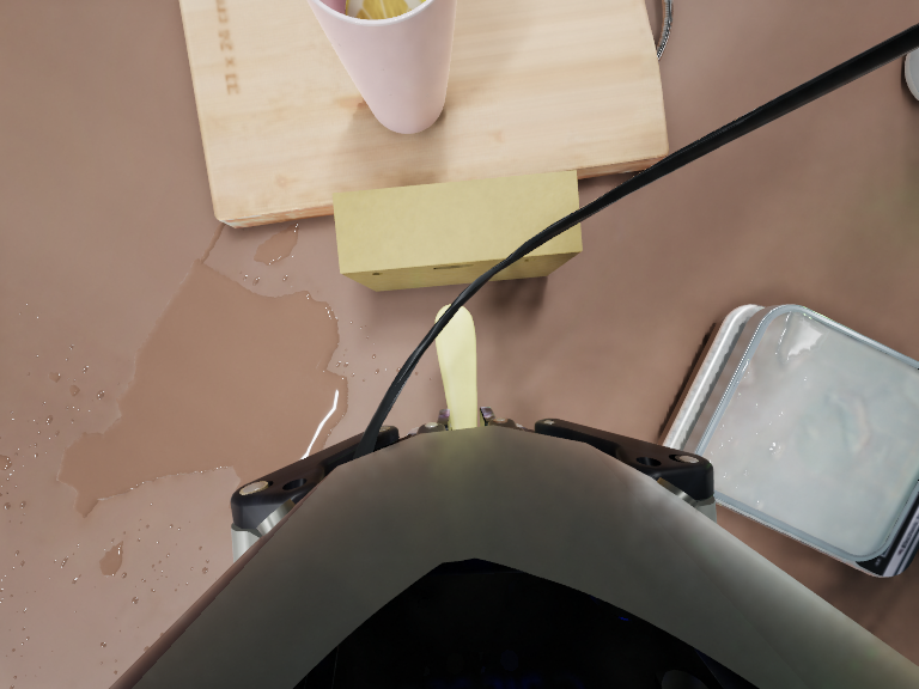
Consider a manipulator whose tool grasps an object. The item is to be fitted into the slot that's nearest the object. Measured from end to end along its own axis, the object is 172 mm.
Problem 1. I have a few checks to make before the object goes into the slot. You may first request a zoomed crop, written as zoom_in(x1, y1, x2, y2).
zoom_in(340, 230, 560, 450)
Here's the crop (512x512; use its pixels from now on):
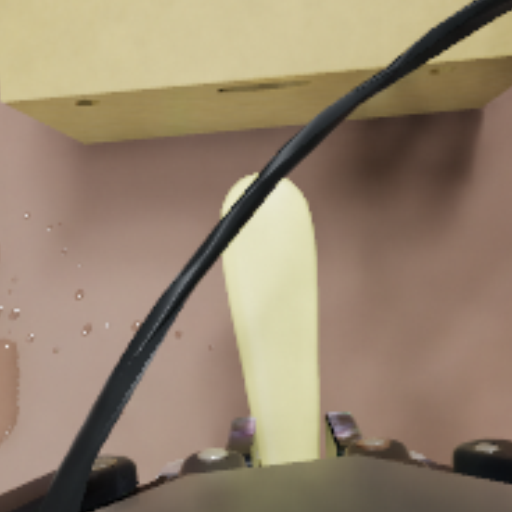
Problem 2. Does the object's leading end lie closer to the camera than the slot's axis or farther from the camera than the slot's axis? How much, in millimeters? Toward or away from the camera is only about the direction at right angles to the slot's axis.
Hard to tell from this view: probably between 10.0 mm closer and 3.0 mm farther. A closer look or another angle would help.
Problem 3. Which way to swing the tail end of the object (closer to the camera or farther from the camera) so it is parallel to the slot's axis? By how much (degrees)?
Farther, 1°
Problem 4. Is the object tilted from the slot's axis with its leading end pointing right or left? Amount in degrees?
0°
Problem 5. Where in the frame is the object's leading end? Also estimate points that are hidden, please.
(261, 173)
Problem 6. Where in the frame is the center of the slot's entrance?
(264, 86)
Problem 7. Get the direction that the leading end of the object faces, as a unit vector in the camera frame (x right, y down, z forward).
[-0.09, -1.00, -0.01]
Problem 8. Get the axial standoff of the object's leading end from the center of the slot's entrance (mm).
22.0 mm
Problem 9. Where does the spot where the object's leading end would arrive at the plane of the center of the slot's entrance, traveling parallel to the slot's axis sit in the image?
(253, 83)
